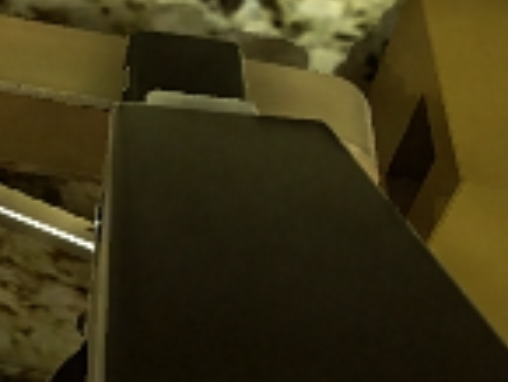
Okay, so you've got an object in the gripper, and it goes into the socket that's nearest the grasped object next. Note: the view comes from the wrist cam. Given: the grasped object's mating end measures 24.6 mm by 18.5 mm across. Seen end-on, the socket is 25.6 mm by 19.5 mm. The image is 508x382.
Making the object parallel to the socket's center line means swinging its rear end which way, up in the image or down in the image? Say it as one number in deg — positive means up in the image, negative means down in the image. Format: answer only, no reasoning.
2
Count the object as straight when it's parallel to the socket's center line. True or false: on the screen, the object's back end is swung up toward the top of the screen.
False
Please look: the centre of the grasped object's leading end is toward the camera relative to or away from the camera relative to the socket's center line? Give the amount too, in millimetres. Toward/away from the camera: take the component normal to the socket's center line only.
Can't tell exactly from this view: somewhere between 10.0 mm toward and 0.0 mm. I'd look again from closer, or from another side.
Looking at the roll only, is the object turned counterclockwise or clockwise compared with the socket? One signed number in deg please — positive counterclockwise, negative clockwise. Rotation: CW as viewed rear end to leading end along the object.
-3
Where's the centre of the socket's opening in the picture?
(408, 167)
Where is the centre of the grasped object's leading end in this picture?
(371, 157)
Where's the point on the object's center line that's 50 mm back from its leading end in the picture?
(128, 114)
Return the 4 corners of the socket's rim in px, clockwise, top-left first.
(423, 91), (436, 158), (392, 243), (385, 174)
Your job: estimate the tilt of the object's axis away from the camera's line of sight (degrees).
73°
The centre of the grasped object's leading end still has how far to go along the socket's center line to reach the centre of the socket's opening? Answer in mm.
8.7 mm
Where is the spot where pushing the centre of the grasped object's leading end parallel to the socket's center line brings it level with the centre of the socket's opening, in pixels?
(413, 166)
